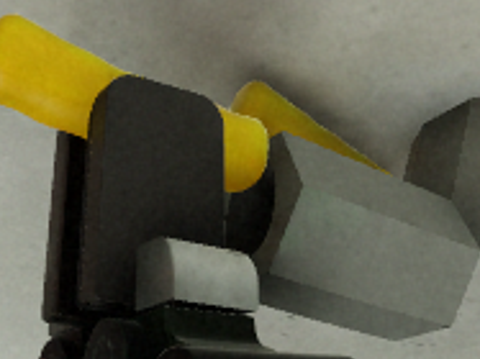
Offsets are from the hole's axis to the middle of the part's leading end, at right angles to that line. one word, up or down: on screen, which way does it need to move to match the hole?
down
